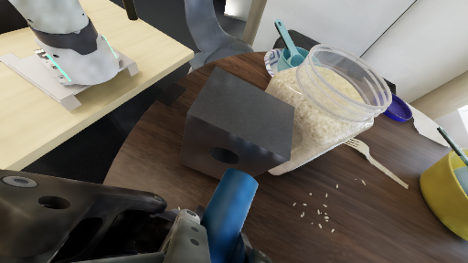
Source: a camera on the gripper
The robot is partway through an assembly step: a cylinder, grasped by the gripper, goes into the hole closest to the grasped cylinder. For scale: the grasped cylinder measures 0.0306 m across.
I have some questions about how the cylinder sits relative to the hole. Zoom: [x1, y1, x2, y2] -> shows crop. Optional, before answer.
[180, 113, 330, 263]
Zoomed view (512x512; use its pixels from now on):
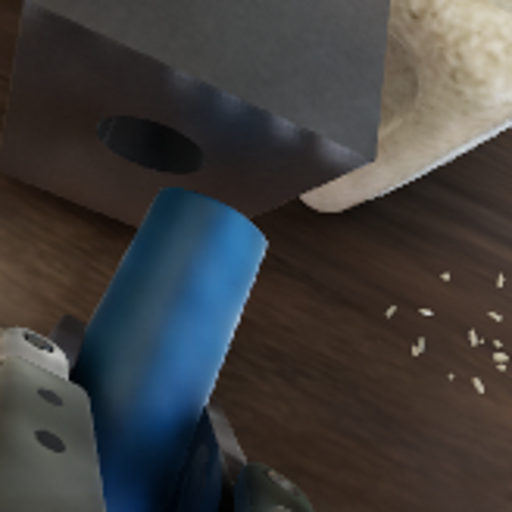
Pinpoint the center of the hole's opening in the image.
[149, 146]
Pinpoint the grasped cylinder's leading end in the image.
[211, 218]
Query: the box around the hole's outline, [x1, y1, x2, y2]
[95, 115, 205, 173]
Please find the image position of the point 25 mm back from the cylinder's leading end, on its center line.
[166, 314]
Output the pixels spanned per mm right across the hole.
3.6
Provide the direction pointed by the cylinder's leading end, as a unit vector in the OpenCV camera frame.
[0.44, -0.74, 0.51]
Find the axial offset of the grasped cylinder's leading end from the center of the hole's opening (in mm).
15.1
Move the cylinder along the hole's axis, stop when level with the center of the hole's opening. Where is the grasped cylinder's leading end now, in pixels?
[225, 165]
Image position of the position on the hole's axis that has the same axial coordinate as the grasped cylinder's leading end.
[131, 196]
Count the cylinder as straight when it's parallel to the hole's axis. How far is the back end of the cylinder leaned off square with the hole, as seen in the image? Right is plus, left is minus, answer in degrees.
-10°
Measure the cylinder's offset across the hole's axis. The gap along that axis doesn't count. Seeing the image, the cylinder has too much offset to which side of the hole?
The right
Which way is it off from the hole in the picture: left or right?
Right
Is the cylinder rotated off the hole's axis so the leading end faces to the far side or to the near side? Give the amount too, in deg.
1° to the near side
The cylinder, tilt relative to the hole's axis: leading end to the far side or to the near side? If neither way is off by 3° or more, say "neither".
neither
